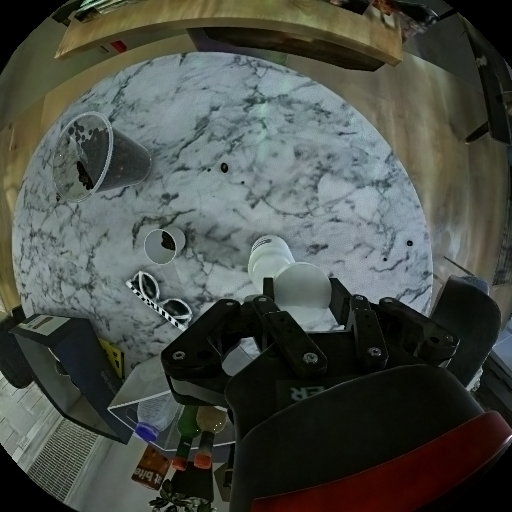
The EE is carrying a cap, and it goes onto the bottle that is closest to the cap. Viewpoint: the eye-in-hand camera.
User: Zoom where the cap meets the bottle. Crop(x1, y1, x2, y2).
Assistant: crop(200, 200, 350, 350)
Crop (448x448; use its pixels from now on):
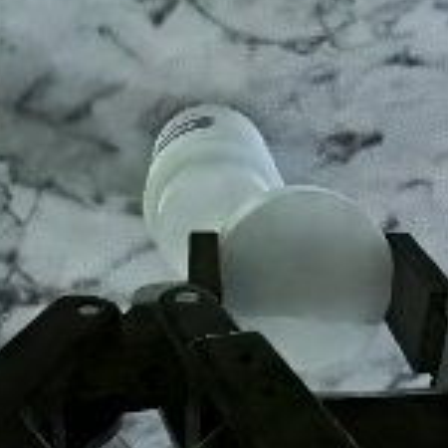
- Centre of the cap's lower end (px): (296, 271)
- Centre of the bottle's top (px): (218, 231)
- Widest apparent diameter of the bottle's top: 124 px
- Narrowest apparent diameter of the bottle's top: 114 px
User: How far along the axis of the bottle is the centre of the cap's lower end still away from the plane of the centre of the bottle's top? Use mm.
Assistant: Can't tell exactly at this size: roughly 30 to 53 mm. A closer look would help.
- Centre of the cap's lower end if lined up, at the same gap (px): (225, 289)
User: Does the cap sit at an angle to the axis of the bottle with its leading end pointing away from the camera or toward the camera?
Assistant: Away
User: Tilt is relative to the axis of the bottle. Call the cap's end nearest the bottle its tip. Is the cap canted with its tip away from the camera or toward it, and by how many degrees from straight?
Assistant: Tip away from the camera, 9.8°
